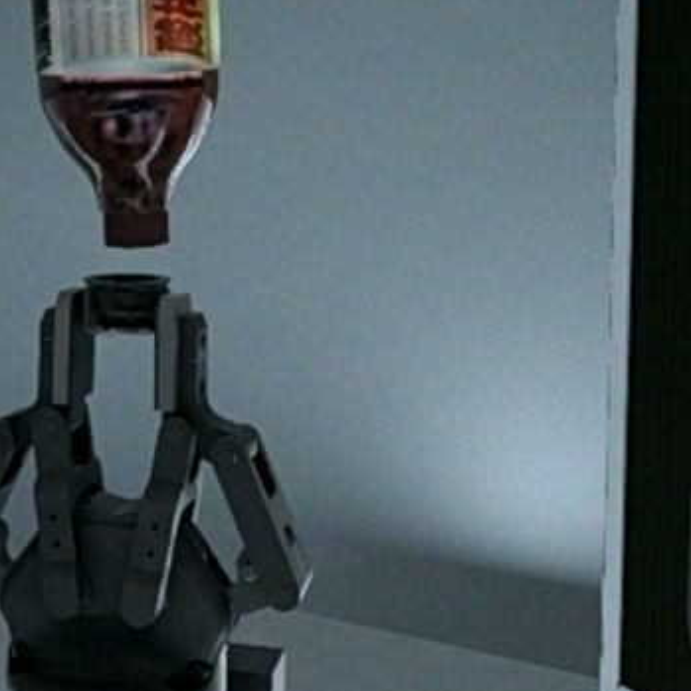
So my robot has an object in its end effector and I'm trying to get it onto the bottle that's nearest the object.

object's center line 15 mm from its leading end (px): (126, 321)
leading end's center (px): (127, 278)

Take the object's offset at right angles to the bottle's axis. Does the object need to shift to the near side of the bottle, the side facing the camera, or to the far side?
far

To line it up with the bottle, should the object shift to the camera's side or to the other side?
the other side
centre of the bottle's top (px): (136, 242)

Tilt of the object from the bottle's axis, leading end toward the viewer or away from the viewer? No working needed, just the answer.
away

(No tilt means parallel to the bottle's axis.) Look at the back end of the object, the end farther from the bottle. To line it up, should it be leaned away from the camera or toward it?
Away
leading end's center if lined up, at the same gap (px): (137, 268)

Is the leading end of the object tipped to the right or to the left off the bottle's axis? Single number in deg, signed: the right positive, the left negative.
+3
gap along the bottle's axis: 9.4 mm
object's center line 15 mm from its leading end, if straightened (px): (129, 320)
